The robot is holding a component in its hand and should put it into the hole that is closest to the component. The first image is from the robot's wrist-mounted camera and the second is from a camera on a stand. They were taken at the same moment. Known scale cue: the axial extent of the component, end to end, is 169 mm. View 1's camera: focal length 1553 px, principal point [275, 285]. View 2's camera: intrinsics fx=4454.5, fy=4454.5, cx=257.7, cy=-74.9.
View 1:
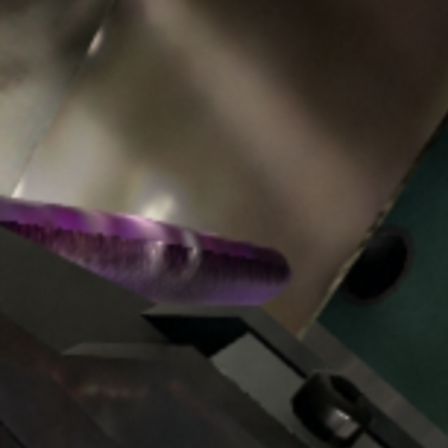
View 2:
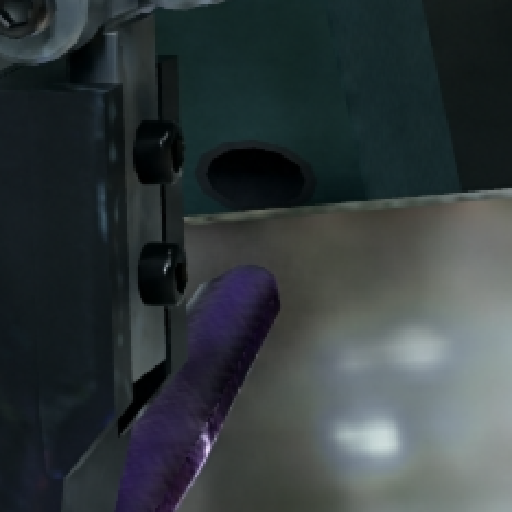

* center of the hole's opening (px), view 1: [376, 265]
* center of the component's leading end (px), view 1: [280, 281]
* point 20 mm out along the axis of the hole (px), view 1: [295, 263]
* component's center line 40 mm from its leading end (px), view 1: [90, 260]
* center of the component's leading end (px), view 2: [254, 274]
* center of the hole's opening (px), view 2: [255, 177]
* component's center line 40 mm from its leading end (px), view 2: [135, 478]
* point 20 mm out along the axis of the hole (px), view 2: [218, 274]
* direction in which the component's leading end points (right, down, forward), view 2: [0.27, -0.40, 0.87]
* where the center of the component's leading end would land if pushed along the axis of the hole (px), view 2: [288, 182]
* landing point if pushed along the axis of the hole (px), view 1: [357, 282]
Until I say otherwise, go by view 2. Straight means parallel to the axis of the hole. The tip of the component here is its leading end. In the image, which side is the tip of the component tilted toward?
Right
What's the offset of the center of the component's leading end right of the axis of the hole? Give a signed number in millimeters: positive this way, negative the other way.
3
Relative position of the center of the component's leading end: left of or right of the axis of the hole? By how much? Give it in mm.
right, 3 mm
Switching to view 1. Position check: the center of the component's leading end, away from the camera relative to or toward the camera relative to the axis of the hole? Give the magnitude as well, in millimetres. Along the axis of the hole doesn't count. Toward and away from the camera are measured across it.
away, 3 mm
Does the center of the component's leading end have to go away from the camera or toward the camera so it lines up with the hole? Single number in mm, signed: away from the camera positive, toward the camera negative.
-3
